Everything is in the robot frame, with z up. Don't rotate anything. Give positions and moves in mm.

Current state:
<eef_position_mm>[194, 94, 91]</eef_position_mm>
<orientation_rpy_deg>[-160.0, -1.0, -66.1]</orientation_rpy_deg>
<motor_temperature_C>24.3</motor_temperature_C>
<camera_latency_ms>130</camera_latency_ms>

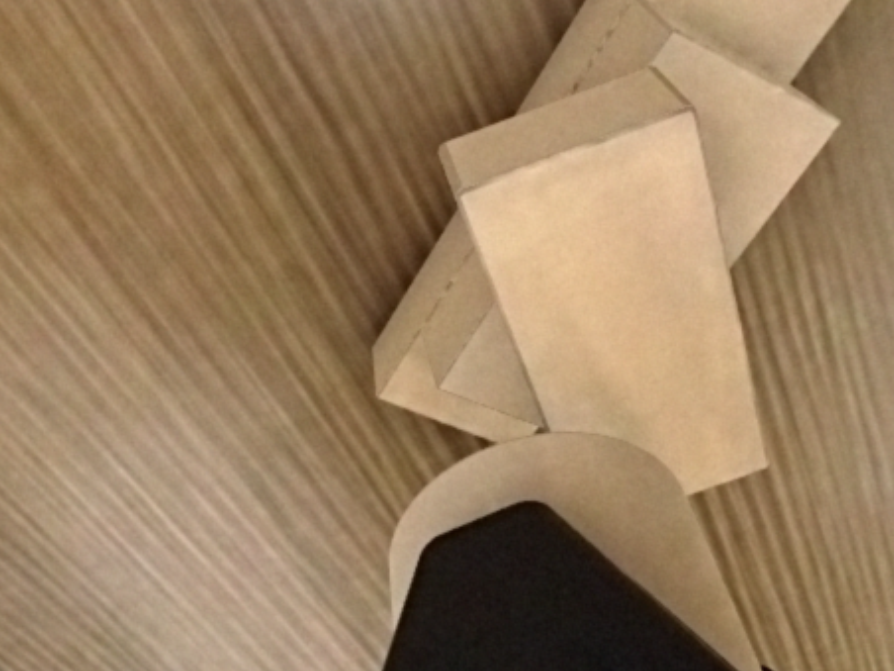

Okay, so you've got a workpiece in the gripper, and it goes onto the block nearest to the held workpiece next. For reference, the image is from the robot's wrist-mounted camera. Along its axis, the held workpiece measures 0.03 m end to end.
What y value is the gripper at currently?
94
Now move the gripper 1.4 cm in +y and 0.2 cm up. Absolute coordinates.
[194, 108, 93]
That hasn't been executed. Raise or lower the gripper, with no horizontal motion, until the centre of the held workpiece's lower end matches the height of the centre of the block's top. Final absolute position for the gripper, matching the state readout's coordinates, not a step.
[194, 94, 55]
